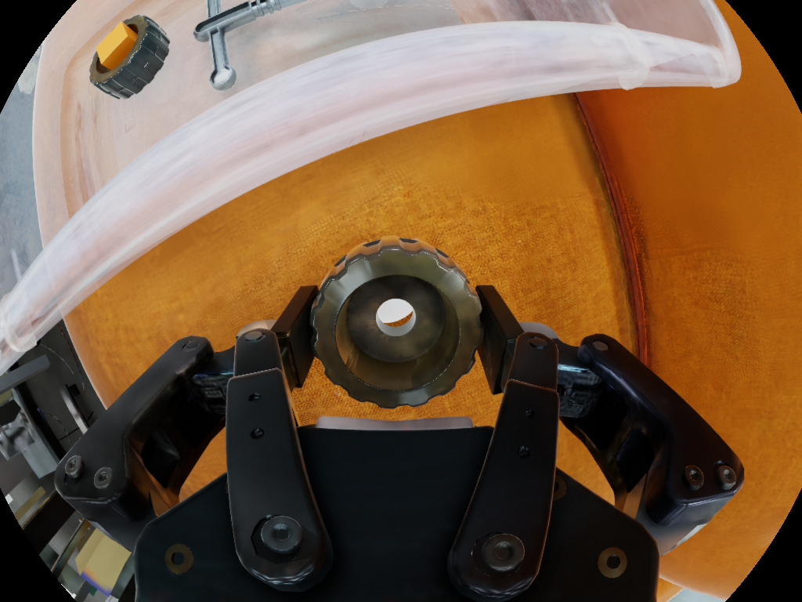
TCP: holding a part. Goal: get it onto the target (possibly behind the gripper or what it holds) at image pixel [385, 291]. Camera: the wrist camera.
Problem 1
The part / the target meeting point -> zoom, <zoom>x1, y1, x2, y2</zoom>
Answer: <zoom>330, 180, 550, 400</zoom>
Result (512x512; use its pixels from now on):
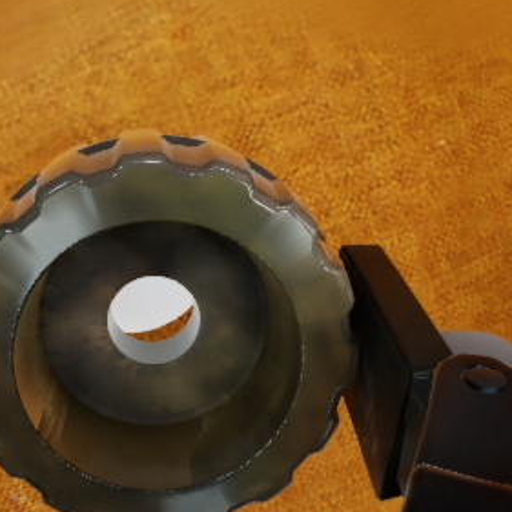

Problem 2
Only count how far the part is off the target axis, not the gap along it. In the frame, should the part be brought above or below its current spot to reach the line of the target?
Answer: Above

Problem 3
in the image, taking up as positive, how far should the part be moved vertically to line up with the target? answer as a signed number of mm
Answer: +7.1 mm

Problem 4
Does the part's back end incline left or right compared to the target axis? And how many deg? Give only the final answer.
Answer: 1° left

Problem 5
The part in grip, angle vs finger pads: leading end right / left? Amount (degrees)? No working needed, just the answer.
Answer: 3° left

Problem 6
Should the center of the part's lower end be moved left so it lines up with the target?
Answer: yes

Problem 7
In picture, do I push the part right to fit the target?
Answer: No

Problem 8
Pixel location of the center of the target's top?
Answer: (130, 259)

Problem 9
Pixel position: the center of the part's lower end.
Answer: (151, 300)

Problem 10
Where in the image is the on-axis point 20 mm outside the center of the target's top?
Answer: (132, 282)

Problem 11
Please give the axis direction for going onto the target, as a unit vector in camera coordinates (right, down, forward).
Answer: [-0.07, -0.21, 0.98]

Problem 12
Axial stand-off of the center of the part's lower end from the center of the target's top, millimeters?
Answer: Hard to tell when looking along the axis: about 0 to 8 mm. A side view would help.

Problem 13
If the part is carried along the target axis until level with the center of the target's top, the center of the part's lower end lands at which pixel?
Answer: (151, 296)
